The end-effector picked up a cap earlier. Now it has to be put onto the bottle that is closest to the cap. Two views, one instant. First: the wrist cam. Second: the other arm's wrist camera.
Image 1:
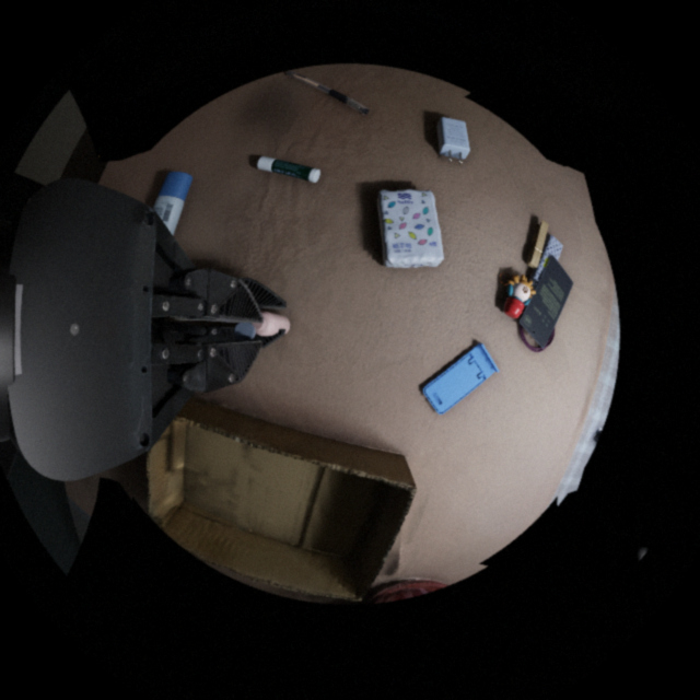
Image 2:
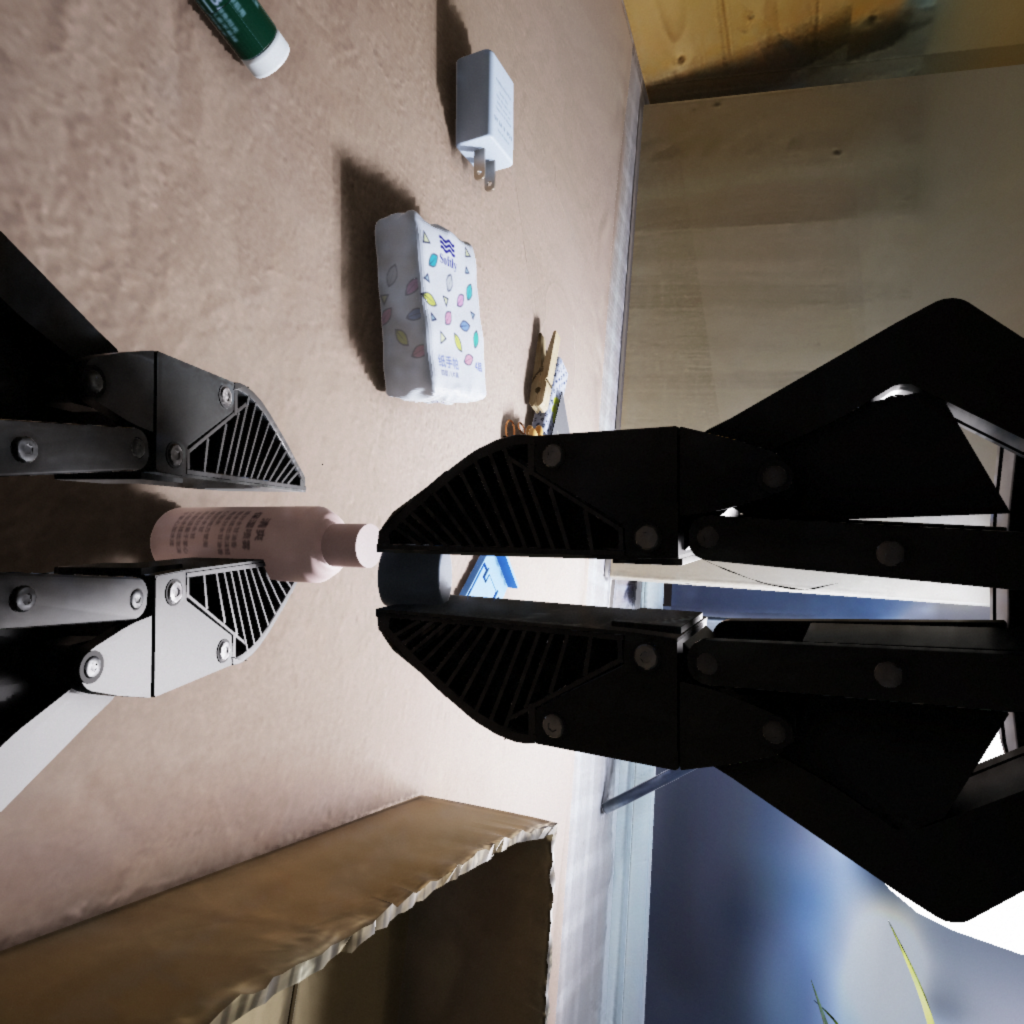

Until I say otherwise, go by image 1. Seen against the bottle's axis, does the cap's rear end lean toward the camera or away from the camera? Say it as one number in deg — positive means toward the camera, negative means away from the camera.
17
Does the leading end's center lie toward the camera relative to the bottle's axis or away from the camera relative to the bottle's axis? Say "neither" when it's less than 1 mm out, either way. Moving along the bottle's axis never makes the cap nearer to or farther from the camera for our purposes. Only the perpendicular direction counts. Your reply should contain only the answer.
away
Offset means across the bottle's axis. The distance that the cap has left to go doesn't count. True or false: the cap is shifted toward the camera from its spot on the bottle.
False
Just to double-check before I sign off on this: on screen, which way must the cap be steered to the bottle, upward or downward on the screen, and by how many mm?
Upward, 7 mm
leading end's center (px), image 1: [246, 331]
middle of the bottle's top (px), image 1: [255, 322]
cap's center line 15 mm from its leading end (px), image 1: [243, 331]
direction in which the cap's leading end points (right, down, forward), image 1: [-0.27, -0.06, 0.96]
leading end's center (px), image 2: [386, 575]
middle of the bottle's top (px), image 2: [369, 545]
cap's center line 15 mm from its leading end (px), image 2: [445, 576]
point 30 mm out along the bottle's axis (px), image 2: [471, 548]
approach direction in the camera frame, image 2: [-0.91, 0.00, 0.42]
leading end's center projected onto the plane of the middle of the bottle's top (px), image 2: [359, 574]
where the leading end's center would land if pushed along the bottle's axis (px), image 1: [250, 331]
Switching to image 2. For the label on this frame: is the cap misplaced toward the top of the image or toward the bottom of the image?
Bottom
